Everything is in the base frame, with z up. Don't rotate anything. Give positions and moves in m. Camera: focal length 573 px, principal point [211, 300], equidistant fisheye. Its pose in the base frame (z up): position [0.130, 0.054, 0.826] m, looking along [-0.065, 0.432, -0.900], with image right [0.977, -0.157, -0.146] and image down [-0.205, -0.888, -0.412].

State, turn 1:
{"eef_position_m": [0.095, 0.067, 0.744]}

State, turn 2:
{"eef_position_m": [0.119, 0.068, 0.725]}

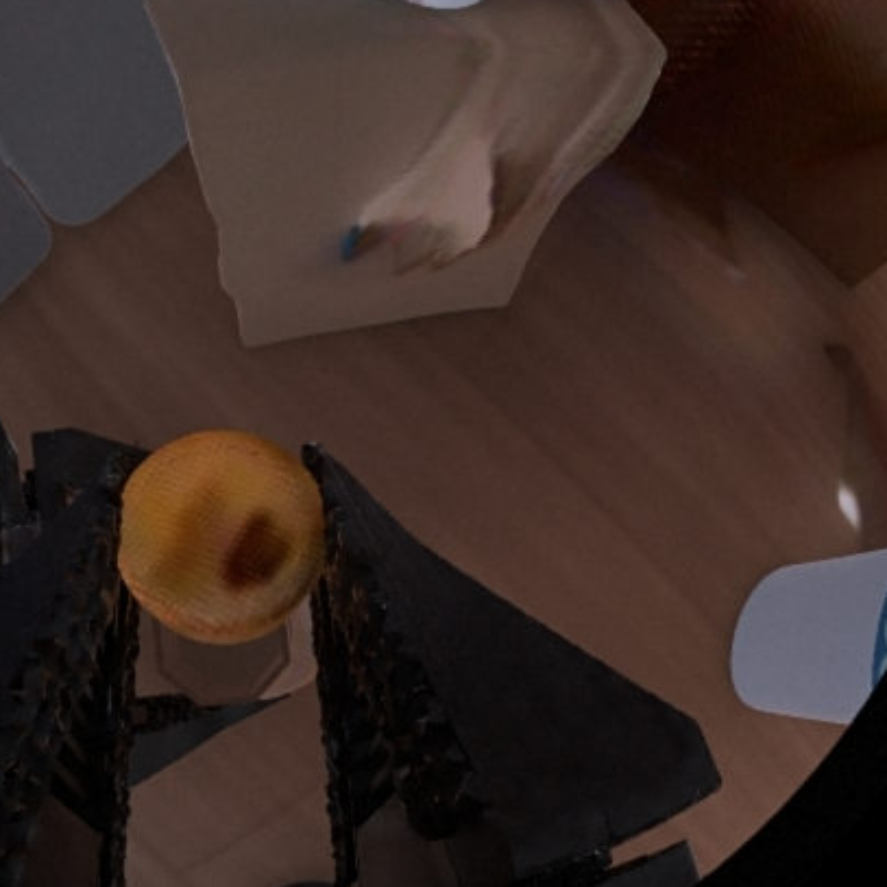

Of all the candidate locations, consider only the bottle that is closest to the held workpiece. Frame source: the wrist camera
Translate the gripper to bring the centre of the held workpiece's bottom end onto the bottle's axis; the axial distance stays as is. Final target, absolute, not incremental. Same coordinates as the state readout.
[0.115, 0.051, 0.725]

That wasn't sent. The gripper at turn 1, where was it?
[0.095, 0.067, 0.744]
